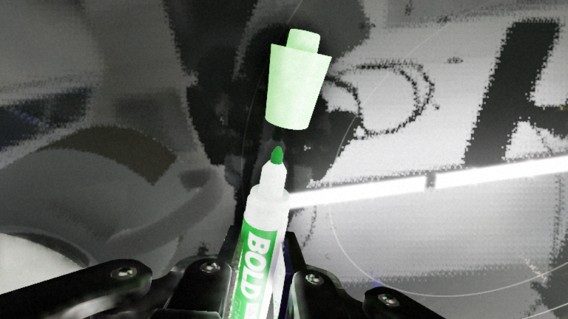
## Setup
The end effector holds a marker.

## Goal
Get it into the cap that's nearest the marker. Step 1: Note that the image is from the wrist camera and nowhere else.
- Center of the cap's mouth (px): (286, 121)
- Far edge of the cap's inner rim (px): (287, 116)
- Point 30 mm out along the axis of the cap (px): (271, 192)
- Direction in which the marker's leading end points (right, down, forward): [0.18, -0.91, -0.36]
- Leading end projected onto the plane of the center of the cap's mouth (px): (283, 122)
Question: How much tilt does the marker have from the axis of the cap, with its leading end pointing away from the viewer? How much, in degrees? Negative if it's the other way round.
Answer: 4
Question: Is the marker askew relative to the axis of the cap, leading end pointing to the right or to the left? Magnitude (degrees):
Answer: 1° left
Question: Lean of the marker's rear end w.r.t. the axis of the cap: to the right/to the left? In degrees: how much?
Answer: 1° right
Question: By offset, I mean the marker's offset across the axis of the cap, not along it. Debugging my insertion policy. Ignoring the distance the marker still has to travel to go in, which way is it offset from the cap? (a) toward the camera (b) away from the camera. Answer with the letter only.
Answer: a
